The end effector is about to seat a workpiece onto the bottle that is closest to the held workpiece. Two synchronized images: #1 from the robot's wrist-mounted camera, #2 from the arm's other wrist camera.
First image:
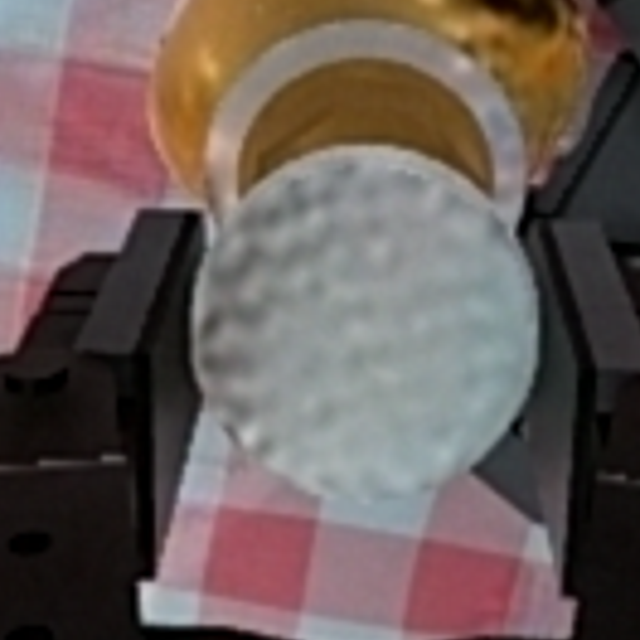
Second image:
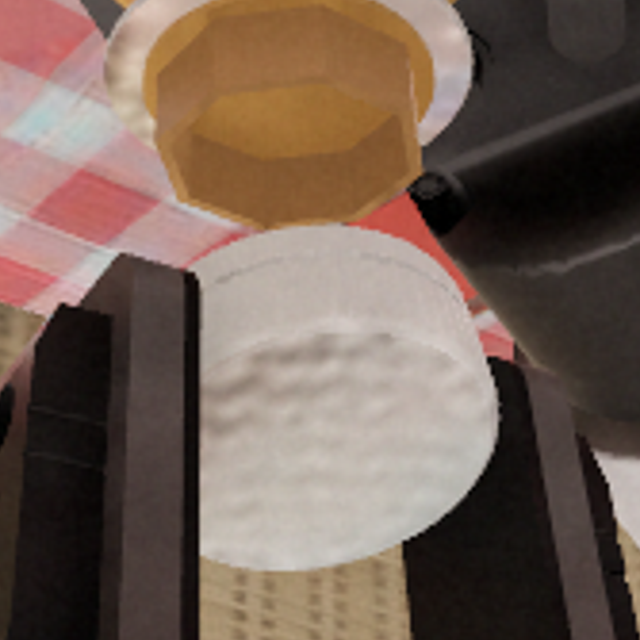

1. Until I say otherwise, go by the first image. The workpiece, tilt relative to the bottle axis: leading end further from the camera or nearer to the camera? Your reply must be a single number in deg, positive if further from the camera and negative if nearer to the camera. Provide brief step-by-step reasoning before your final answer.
If it were straight, the workpiece would be seen about 28° from end-on
It's seen about 10° from end-on
Its back end leans 28 - 10 = 18° nearer to the camera, so its leading end points further from the camera
Answer: 18

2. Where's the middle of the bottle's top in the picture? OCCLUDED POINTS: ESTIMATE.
(364, 213)

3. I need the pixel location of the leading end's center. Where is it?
(365, 308)

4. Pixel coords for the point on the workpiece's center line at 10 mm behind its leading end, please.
(364, 325)

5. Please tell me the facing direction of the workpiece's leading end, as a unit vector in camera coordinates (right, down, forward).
[0.03, -0.06, 1.00]

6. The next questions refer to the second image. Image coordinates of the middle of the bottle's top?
(290, 159)

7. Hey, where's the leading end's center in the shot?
(297, 358)

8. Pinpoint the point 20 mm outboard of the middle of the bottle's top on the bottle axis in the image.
(295, 317)

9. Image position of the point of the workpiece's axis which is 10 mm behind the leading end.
(315, 433)

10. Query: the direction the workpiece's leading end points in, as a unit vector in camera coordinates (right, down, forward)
[-0.17, -0.61, 0.77]

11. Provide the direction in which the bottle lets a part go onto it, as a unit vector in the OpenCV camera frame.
[-0.03, -0.82, 0.58]

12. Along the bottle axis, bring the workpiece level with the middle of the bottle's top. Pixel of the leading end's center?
(291, 161)

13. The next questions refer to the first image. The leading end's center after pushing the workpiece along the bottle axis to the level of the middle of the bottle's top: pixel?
(366, 215)

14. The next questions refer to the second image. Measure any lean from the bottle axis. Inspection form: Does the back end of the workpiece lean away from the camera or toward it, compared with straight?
The back end leans 16° toward the camera.

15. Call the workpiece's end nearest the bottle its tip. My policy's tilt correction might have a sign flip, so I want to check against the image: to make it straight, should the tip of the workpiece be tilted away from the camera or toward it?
The tip should be tilted toward the camera.
